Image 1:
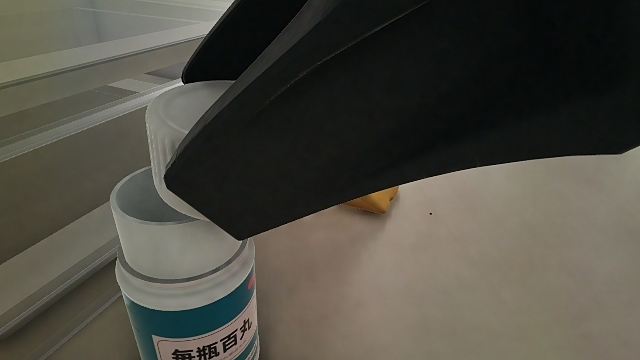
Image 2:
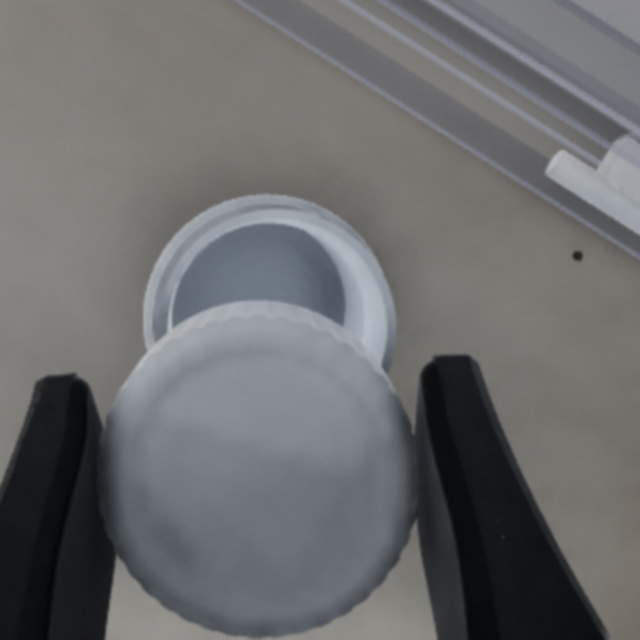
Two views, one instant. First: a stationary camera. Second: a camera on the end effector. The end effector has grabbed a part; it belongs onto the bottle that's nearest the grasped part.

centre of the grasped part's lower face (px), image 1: [232, 176]
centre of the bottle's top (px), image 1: [177, 188]
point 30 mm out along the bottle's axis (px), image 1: [158, 67]
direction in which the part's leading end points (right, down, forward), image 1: [-0.13, 0.82, 0.55]
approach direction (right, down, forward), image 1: [-0.05, 0.86, 0.51]
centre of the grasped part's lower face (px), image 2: [259, 442]
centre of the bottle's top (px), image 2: [277, 327]
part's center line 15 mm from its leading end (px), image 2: [257, 473]
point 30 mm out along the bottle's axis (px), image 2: [297, 346]
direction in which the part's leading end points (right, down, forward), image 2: [0.07, -0.03, 1.00]
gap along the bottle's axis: 4.5 mm
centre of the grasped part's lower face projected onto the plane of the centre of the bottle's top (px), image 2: [257, 436]
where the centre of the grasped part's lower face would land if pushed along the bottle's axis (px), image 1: [233, 191]

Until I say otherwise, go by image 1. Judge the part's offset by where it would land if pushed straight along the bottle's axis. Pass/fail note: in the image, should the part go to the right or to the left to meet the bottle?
To the left

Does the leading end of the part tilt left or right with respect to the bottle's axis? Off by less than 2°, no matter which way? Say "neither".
left

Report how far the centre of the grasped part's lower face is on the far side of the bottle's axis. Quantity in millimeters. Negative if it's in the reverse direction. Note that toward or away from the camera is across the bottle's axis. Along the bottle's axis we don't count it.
-4.7

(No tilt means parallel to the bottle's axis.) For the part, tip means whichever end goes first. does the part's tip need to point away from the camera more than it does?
no

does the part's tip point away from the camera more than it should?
yes

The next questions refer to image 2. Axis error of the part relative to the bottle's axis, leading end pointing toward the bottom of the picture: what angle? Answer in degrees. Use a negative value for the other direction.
-4.0

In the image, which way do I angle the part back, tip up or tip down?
Tip down
